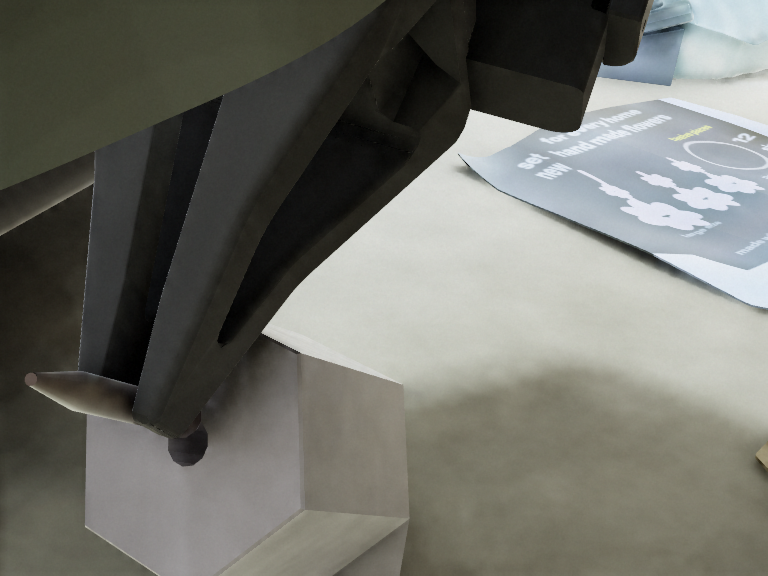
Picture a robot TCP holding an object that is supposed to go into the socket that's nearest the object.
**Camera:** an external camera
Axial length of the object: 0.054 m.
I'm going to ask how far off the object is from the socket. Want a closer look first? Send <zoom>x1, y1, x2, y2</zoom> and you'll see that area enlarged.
<zoom>0, 266, 310, 576</zoom>
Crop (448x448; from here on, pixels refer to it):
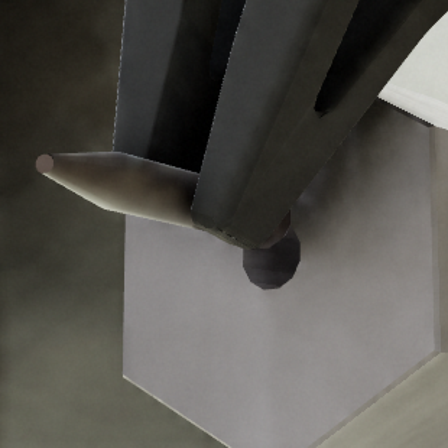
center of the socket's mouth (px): x=271, y=254
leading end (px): x=266, y=218
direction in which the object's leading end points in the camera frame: [0.18, 0.19, 0.97]
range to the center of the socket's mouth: 20.2 cm
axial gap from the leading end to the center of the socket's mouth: 3.3 mm
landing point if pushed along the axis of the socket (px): x=283, y=221
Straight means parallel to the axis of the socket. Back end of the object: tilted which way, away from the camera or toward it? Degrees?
Toward the camera, 16°
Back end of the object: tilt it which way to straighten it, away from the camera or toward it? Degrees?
Away from the camera, 16°
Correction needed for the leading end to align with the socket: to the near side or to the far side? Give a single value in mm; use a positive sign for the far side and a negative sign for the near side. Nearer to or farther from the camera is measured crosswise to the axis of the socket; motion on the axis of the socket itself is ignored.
0.7
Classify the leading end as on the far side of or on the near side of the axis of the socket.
near side
